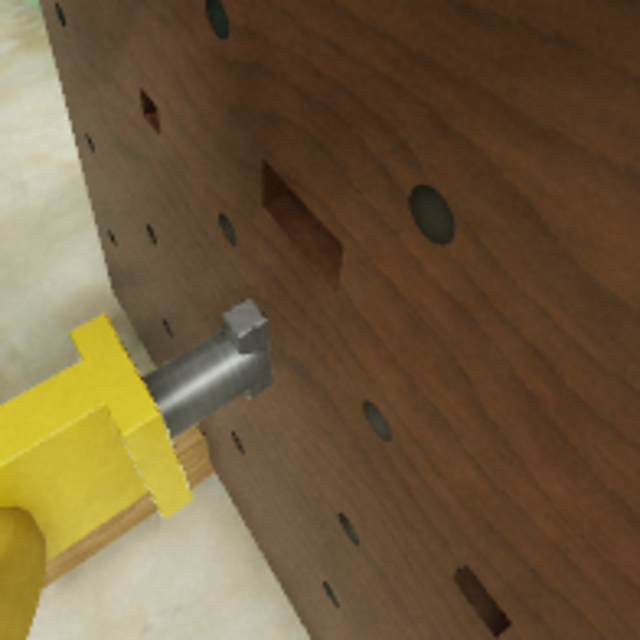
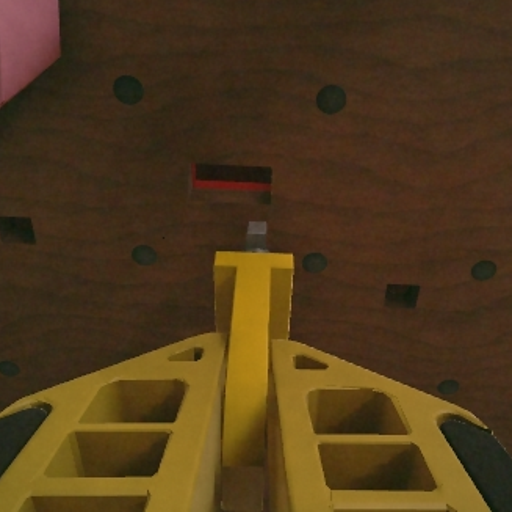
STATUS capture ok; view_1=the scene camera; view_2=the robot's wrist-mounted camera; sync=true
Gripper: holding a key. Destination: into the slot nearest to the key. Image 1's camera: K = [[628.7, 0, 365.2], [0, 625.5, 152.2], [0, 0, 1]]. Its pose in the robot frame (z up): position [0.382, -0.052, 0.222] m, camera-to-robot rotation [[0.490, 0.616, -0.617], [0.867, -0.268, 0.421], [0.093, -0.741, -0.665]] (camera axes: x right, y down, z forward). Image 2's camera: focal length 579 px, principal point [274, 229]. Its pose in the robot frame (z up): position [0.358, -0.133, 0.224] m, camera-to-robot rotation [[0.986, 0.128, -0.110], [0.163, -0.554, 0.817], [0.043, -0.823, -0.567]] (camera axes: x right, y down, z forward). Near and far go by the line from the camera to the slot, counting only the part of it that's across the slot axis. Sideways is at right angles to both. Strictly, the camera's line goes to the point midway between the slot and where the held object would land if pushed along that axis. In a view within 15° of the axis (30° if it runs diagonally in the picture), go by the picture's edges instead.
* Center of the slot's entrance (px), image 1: [299, 224]
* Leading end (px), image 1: [263, 342]
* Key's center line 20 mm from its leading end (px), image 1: [108, 438]
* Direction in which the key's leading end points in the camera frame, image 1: [0.79, -0.39, 0.48]
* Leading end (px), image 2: [256, 251]
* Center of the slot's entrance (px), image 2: [229, 184]
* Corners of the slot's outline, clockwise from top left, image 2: [187, 163], [272, 167], [271, 203], [188, 199]
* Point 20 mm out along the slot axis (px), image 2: [221, 235]
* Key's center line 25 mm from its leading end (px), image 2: [251, 340]
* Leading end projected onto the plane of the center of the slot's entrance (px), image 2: [258, 227]
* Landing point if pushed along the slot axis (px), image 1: [323, 307]

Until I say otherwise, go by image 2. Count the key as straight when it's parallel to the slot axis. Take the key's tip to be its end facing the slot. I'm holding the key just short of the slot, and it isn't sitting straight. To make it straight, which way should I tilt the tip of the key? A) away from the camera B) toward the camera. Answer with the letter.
A

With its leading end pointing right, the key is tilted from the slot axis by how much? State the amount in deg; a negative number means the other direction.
-1

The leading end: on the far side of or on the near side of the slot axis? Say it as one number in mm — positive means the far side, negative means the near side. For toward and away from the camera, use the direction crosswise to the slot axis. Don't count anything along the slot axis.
10.2

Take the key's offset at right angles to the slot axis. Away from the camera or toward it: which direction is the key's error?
Away from the camera.

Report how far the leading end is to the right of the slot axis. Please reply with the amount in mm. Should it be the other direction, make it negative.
7.2

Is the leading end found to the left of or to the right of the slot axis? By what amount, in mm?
7.2 mm right
